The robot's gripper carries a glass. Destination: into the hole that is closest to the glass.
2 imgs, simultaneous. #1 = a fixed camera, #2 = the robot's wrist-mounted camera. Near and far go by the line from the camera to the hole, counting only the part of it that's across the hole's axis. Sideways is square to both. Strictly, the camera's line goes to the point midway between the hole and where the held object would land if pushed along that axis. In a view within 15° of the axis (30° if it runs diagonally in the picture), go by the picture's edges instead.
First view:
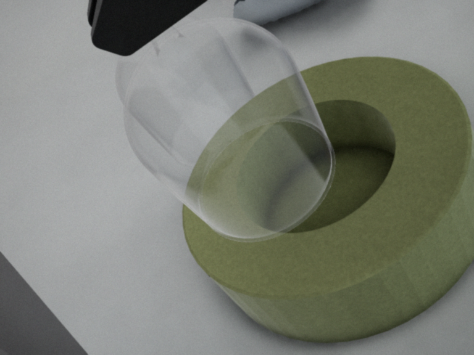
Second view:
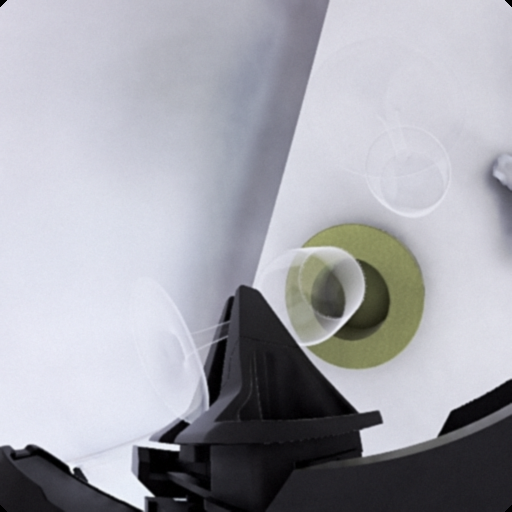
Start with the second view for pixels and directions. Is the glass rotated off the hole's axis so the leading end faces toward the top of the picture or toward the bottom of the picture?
Up
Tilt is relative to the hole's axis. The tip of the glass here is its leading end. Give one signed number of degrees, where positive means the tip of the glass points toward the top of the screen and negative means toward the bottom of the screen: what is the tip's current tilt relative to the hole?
2
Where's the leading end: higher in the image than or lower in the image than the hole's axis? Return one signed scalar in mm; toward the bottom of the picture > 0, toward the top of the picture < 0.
-17.0
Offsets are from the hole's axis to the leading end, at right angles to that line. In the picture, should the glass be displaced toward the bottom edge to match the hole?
Yes
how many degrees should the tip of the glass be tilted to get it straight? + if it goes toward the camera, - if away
-5°
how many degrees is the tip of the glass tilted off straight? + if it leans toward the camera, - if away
+5°
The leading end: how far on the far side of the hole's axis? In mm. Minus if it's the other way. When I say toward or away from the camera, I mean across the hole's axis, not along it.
3.8
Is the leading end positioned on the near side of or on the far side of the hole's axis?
Far side
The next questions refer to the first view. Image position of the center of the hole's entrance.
[311, 161]
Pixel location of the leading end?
[265, 177]
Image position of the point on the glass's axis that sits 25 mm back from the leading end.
[235, 136]
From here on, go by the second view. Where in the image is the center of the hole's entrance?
[348, 300]
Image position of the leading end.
[331, 283]
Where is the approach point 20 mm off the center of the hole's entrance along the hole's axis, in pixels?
[338, 306]
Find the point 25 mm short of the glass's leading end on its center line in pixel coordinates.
[314, 291]
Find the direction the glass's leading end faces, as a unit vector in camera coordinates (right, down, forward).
[0.68, -0.12, 0.72]
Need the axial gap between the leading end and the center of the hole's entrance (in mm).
5.3
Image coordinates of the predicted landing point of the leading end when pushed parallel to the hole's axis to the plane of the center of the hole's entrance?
[334, 282]
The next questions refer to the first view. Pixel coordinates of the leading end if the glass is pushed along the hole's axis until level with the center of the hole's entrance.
[271, 186]
